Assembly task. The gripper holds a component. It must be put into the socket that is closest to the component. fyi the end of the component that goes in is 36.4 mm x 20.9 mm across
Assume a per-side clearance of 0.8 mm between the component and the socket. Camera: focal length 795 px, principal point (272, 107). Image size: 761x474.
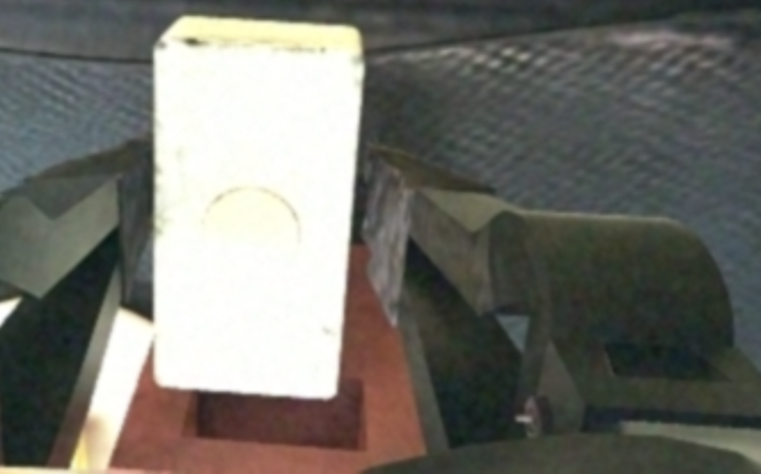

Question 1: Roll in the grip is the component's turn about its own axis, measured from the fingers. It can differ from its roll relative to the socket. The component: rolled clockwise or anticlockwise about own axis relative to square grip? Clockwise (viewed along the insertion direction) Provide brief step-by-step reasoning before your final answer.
Across its leading end, its midline runs from (164, 356) to (335, 368)
Square in the fingers, that would run from (163, 360) to (335, 364)
So it's rolled about 4° clockwise
=> Clockwise

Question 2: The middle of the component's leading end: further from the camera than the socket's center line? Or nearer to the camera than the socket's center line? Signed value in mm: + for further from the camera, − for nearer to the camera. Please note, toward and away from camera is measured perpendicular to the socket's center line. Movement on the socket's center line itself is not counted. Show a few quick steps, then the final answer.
Leading end at (249, 362), socket at (277, 406)
Gap along the axis ≈ 12.4 mm
Pushed straight in, it lands at (248, 411)
Its miss has a component of 6.0 px nearer to the camera
Scale that way ≈ 3.21 px/mm
Offset = 6.0 / 3.21 = 1.9 mm
=> -1.9

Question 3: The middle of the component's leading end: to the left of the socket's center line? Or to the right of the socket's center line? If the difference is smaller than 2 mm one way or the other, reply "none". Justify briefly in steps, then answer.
Leading end at (249, 362), socket at (277, 406)
Gap along the axis ≈ 12.4 mm
Pushed straight in, it lands at (248, 411)
Its miss has a component of 28.5 px to the left
Scale that way ≈ 4.66 px/mm
Offset = 28.5 / 4.66 = 6.1 mm
=> Left

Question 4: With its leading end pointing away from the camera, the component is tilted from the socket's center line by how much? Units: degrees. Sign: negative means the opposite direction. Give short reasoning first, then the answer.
If it were straight, the component would be seen about 53° from end-on
It's seen about 55° from end-on
Its tail end leans 55 - 53 = 2° further from the camera, so its leading end points nearer to the camera
=> -2

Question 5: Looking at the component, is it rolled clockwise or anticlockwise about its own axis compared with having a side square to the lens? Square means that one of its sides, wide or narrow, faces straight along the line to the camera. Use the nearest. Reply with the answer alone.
Clockwise

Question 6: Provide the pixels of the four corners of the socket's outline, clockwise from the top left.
(197, 366), (363, 379), (367, 451), (180, 436)

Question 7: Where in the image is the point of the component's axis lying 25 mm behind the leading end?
(252, 254)

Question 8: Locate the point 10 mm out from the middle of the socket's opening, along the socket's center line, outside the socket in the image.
(278, 367)

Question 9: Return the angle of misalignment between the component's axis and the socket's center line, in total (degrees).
2
